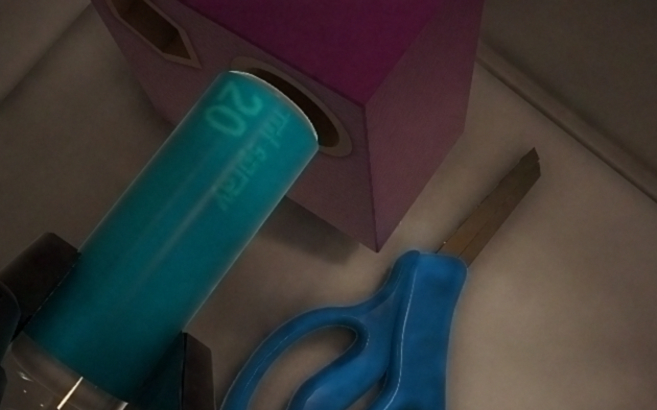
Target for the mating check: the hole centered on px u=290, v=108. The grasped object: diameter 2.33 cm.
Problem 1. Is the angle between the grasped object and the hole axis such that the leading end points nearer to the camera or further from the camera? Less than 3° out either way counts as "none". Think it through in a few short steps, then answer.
If it were straight, the grasped object would be seen about 72° from end-on
It's seen about 73° from end-on
Its tail end leans 73 - 72 = 1° further from the camera, so its leading end points nearer to the camera
Answer: none
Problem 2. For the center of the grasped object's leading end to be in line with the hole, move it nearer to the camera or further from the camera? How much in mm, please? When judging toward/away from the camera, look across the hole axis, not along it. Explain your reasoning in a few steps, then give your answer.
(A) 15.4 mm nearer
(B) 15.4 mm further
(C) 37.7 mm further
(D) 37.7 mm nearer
Leading end at [274, 105], hole at [290, 108]
Gap along the axis ≈ 6.6 mm
Pushed straight in, it lands at [294, 79]
Its miss has a component of 24.9 px nearer to the camera
Scale that way ≈ 1.62 px/mm
Offset = 24.9 / 1.62 = 15.4 mm
Answer: B
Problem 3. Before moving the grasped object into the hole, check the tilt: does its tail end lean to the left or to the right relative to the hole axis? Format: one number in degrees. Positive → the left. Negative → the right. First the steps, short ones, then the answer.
Leading end at [274, 105]
50 mm back along its center line: [108, 319]
If it were straight, that would be at [106, 318]
The difference has a component of 1.9 px to the right
At about 5.73 px/mm, that's 1.9 / 5.73 = 0.3 mm
Its tail end leans asin(0.3 / 50) = 0° that way
Answer: 0
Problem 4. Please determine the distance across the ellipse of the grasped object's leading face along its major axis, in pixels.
116
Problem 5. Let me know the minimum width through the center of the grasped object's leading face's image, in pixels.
34
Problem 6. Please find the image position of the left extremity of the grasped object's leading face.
[228, 69]
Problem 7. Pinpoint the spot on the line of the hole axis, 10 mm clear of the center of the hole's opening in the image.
[262, 144]
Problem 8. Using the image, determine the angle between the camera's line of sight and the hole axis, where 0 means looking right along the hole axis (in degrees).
72
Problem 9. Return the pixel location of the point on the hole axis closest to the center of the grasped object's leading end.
[272, 132]
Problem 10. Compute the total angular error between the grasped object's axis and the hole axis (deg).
1
